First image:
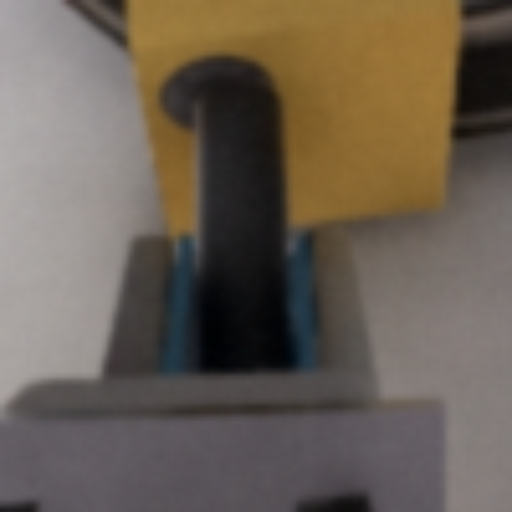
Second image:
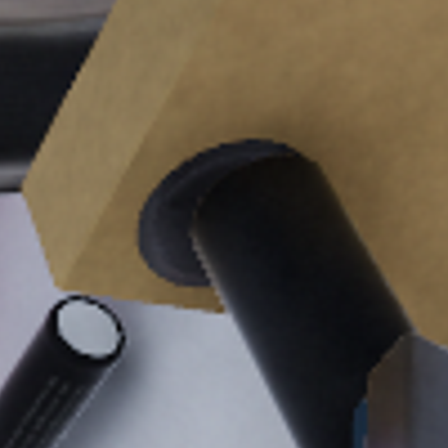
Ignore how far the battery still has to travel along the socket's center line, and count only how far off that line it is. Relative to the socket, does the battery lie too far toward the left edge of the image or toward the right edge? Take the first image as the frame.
It lies too far toward the right edge.
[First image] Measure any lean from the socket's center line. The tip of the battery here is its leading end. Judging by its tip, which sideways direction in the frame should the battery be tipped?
Left
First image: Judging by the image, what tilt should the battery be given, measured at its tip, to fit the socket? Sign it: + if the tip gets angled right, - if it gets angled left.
-5°
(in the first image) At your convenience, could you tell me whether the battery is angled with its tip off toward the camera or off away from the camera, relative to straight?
Toward
